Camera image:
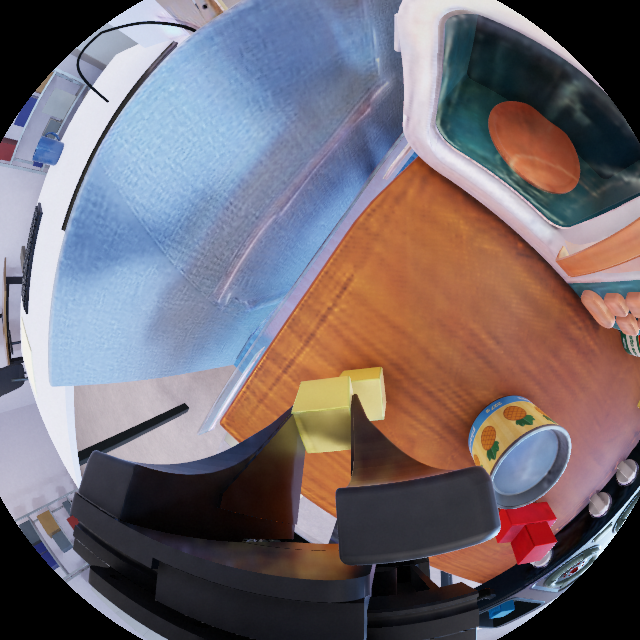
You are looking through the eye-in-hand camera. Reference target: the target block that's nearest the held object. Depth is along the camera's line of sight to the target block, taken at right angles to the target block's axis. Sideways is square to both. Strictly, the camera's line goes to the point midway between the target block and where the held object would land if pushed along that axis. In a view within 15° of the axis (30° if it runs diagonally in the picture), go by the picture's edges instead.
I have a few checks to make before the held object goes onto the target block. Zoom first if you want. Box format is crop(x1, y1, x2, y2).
crop(270, 310, 420, 460)
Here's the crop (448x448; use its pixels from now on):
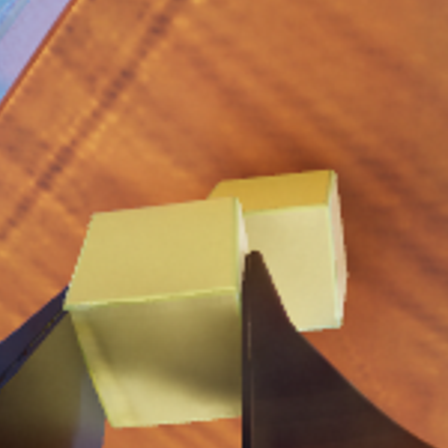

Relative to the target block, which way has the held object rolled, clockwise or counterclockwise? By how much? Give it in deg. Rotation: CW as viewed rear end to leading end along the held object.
1 degree counterclockwise

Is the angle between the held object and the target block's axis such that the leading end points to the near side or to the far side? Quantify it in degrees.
10 degrees to the near side

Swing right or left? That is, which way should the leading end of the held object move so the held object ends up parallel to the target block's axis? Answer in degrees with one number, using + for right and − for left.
14

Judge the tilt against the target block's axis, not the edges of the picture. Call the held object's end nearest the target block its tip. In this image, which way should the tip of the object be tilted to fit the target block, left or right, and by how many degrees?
Right, 14 degrees

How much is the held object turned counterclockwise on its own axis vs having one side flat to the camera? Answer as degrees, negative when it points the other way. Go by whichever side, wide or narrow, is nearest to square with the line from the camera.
16

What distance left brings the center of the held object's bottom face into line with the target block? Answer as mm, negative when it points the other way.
-17.0

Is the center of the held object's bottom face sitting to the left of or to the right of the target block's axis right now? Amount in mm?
17.0 mm left

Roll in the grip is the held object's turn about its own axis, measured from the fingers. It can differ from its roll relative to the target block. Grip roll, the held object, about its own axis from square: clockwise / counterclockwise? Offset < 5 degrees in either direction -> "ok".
ok

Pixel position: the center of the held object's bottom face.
(179, 266)

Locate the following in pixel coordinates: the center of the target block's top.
(266, 274)

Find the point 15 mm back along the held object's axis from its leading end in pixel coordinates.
(174, 313)

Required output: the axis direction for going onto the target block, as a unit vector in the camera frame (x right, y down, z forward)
[0.28, -0.08, 0.96]

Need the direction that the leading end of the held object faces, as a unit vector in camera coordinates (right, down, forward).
[0.10, -0.32, 0.94]

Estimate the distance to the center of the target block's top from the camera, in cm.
16.3 cm

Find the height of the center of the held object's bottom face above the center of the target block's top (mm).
11.4

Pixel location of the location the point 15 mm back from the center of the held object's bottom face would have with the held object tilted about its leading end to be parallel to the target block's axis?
(159, 296)

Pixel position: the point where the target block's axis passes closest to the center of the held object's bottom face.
(259, 296)

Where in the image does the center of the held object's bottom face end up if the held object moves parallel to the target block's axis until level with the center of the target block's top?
(192, 246)
